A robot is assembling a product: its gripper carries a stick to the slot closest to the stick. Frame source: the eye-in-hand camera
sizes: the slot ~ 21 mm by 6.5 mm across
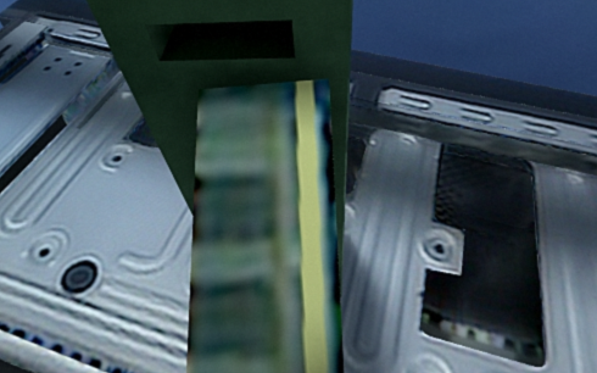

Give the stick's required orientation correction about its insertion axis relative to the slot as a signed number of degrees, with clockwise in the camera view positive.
2°
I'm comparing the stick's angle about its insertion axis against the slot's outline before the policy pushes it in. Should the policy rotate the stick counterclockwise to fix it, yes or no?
No.
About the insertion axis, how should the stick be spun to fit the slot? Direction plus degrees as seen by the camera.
CW 2°
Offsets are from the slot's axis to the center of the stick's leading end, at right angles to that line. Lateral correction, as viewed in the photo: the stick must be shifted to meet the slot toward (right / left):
Left
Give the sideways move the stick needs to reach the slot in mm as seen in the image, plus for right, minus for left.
-7 mm
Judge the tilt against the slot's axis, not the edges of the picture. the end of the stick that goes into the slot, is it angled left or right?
left
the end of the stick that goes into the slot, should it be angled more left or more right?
right
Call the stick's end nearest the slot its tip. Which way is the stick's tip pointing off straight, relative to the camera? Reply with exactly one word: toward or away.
toward
